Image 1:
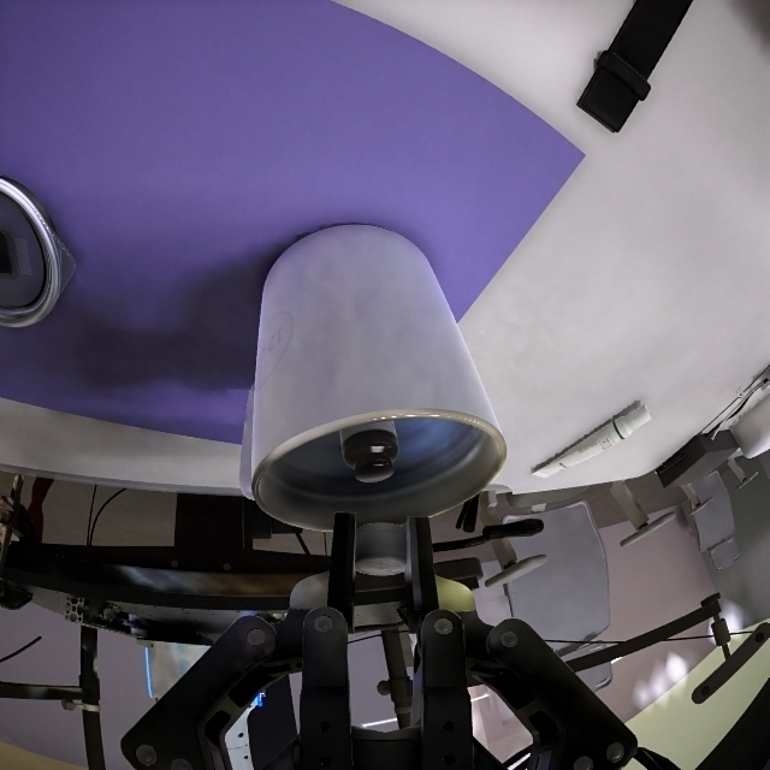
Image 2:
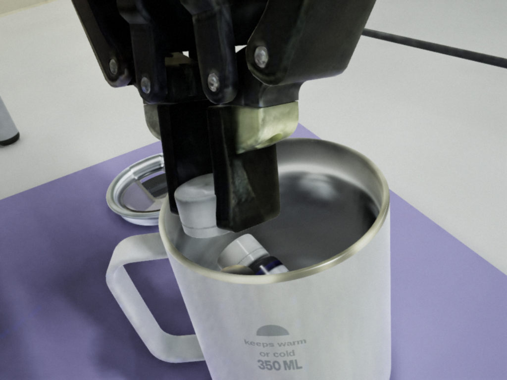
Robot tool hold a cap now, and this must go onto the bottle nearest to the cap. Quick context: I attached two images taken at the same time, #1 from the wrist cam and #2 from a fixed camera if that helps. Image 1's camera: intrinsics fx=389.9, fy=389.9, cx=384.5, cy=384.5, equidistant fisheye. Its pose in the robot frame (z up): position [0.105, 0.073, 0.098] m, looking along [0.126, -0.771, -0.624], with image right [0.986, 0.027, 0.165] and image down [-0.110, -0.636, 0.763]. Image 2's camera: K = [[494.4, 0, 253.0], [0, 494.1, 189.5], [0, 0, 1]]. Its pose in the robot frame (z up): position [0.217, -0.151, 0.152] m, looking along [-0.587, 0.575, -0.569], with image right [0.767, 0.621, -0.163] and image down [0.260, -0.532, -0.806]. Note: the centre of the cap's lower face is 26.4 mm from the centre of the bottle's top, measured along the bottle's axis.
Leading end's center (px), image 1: [381, 534]
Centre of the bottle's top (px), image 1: [374, 473]
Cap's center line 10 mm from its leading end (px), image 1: [381, 558]
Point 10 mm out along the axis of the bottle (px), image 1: [378, 495]
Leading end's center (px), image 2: [215, 221]
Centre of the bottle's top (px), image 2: [233, 280]
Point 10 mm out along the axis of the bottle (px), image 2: [228, 260]
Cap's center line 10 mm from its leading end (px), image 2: [208, 194]
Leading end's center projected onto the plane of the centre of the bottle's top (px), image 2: [231, 278]
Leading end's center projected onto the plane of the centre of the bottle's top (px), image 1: [371, 473]
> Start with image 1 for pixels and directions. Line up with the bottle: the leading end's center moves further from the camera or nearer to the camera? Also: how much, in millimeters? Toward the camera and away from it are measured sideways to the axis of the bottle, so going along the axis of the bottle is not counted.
0.5 mm further
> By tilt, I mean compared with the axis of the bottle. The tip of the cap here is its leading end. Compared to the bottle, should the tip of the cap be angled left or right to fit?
Left.
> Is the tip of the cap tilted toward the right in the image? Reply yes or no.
yes
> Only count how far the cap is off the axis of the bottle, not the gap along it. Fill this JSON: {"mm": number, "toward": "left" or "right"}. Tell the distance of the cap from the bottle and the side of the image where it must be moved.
{"mm": 1.5, "toward": "right"}
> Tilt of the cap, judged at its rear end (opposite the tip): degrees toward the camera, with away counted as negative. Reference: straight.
8°
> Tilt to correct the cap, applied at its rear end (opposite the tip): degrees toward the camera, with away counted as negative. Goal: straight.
-8°
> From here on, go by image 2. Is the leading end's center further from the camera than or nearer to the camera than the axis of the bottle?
Further
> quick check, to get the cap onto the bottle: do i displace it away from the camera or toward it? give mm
toward the camera, 1.4 mm
